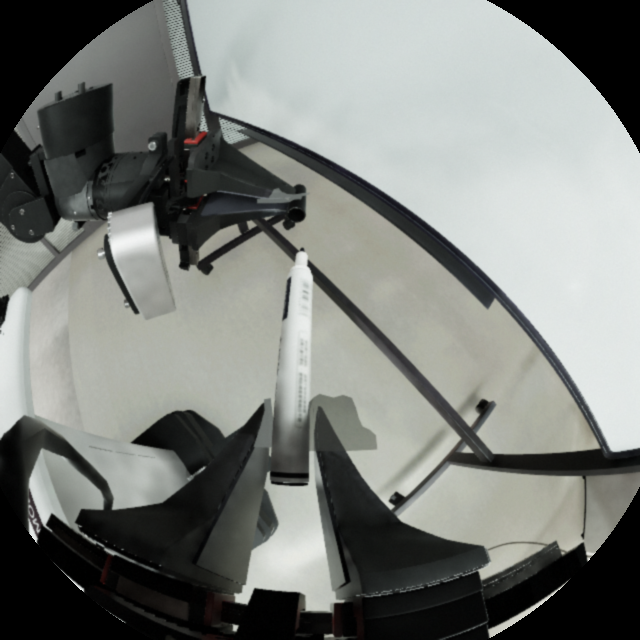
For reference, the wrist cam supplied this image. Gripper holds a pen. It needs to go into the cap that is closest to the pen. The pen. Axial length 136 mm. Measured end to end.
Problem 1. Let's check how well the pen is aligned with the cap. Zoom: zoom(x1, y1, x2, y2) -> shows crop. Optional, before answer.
zoom(260, 190, 360, 290)
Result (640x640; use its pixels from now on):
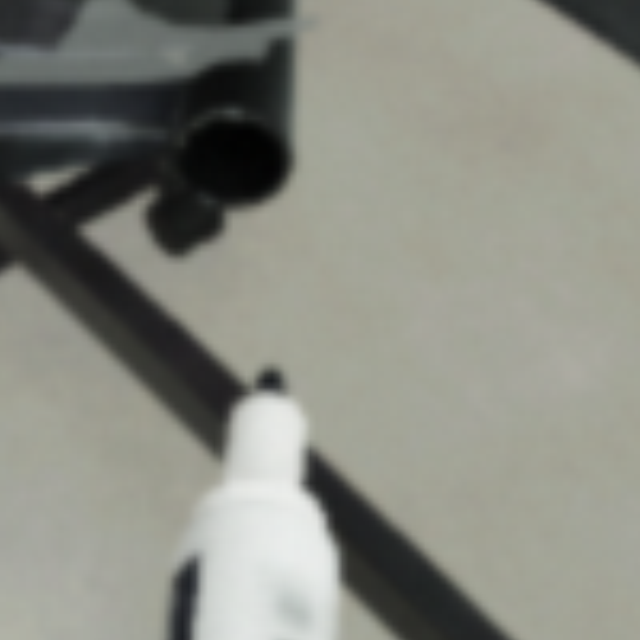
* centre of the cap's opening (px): [229, 161]
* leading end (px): [271, 371]
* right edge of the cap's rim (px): [281, 166]
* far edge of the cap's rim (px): [225, 202]
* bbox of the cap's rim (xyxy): [176, 119, 281, 202]
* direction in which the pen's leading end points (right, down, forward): [0.00, -0.83, 0.55]
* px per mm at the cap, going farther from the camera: 7.0
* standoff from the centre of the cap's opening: 26.8 mm
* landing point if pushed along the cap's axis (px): [284, 212]
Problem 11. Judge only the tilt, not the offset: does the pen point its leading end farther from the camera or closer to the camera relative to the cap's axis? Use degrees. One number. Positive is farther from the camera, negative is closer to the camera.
+4.2
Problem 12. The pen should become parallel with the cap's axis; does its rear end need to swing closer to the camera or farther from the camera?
farther
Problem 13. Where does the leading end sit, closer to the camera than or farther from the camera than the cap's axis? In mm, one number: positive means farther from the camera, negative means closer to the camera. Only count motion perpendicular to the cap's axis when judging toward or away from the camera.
+6.6
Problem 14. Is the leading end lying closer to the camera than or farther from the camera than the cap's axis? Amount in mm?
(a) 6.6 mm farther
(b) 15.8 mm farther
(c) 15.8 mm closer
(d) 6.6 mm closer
a
